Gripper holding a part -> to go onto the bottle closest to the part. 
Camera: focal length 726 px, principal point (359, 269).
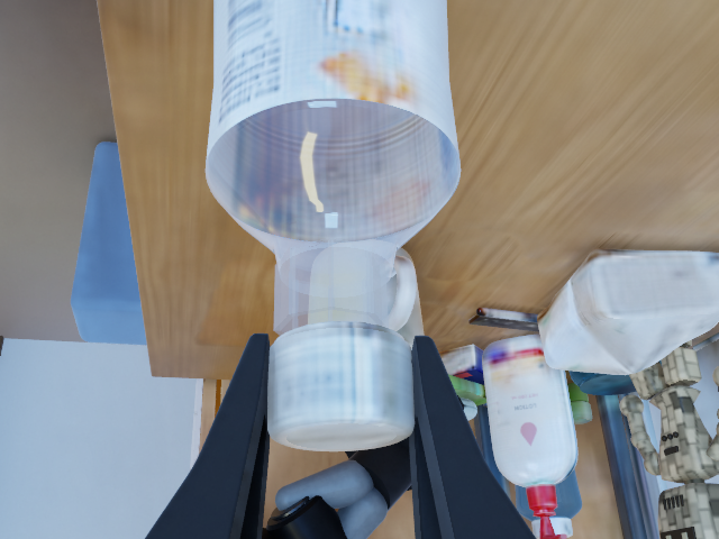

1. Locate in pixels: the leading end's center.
(339, 343)
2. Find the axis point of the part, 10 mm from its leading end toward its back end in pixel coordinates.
(340, 390)
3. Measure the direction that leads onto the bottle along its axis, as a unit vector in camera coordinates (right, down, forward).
[-0.03, -0.89, 0.45]
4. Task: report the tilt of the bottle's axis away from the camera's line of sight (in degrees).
68
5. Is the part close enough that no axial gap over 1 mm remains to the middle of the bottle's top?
No
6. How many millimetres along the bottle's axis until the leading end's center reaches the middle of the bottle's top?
3.8 mm
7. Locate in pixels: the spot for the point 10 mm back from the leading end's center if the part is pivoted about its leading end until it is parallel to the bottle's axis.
(340, 390)
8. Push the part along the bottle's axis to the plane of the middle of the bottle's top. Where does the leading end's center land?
(339, 326)
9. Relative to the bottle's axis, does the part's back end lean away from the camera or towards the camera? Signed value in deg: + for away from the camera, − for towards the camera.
1
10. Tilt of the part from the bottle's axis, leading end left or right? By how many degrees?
0 deg
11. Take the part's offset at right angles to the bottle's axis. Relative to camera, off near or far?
Near
